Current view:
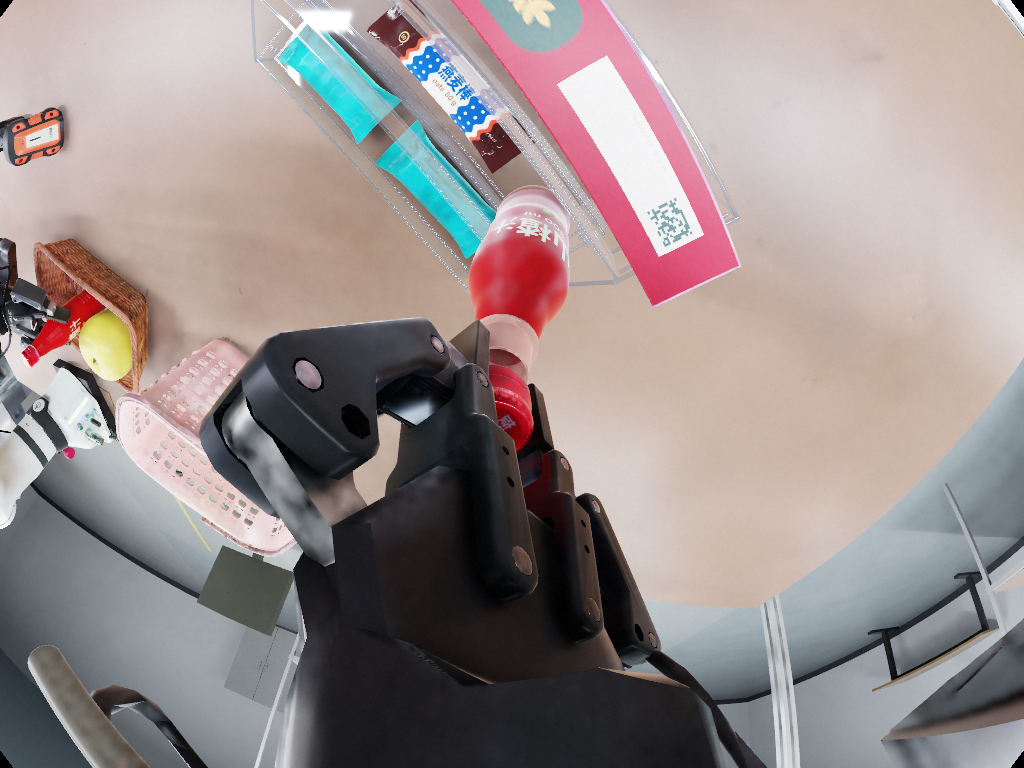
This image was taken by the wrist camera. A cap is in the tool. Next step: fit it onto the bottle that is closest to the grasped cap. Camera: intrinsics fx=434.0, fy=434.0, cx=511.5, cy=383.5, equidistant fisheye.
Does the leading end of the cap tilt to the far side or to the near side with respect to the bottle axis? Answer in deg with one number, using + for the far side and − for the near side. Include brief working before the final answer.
If it were straight, the cap would be seen about 43° from end-on
It's seen about 35° from end-on
Its back end leans 43 - 35 = 8° to the near side, so its leading end points to the far side
Final answer: 8
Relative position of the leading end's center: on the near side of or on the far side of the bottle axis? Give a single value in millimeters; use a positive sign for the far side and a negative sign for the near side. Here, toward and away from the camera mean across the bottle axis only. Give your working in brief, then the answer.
Leading end at (490, 397), bottle at (497, 372)
Gap along the axis ≈ 11.3 mm
Pushed straight on, it lands at (495, 377)
Its miss has a component of 5.3 px to the far side
Scale that way ≈ 2.06 px/mm
Offset = 5.3 / 2.06 = 2.6 mm
Final answer: 2.6
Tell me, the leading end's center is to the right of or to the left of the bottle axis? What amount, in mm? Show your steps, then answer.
Leading end at (490, 397), bottle at (497, 372)
Gap along the axis ≈ 11.3 mm
Pushed straight on, it lands at (495, 377)
Its miss has a component of 0.7 px left
Scale that way ≈ 2.68 px/mm
Offset = 0.7 / 2.68 = 0.3 mm
Final answer: Left, 0.3 mm
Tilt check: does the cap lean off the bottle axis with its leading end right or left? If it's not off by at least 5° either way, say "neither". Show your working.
Leading end at (490, 397)
10 mm back along its center line: (490, 414)
If it were straight, that would be at (485, 417)
The difference has a component of 3.7 px right
At about 2.96 px/mm, that's 3.7 / 2.96 = 1.2 mm
Its back end leans asin(1.2 / 10) = 7° that way, so its leading end points left
Final answer: Left
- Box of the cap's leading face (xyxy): [451, 363, 529, 428]
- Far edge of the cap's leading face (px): (484, 427)
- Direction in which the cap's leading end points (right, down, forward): [-0.03, -0.55, 0.84]
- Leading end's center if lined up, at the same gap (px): (492, 392)
